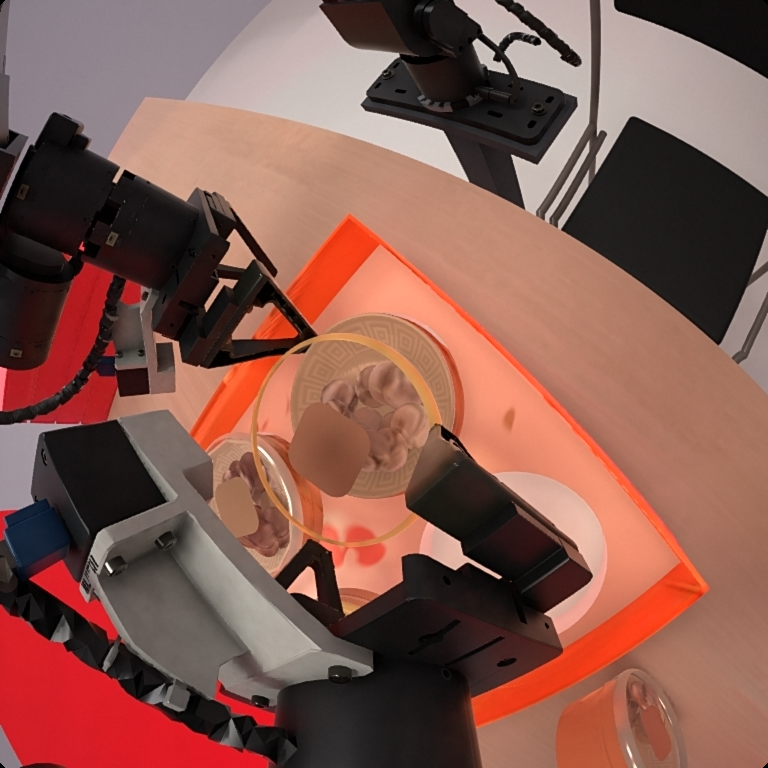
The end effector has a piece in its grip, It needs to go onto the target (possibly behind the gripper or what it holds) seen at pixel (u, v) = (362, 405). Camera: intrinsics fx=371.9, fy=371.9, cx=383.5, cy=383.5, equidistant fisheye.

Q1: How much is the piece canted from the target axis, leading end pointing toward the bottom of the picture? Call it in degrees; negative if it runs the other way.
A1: -4.3
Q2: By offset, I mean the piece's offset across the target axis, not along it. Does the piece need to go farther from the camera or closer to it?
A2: Closer to the camera, by 3.4 mm.
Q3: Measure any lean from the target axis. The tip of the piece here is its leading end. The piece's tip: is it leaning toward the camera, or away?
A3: away
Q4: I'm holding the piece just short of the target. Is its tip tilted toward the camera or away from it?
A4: Away from the camera.
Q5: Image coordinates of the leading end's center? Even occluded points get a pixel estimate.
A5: [343, 440]
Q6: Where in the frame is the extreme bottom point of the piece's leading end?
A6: [351, 538]
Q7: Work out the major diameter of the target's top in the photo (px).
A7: 186 px
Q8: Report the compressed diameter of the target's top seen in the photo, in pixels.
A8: 163 px
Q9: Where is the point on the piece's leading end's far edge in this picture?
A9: [263, 440]
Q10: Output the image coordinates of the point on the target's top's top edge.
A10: [360, 313]
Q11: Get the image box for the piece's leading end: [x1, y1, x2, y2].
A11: [264, 336, 446, 539]
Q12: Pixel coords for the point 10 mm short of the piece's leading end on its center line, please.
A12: [334, 443]
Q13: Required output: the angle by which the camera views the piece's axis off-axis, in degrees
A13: 29.5°
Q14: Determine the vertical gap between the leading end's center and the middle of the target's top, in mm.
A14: 15.6 mm
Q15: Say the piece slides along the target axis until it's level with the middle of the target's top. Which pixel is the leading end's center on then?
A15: [358, 439]
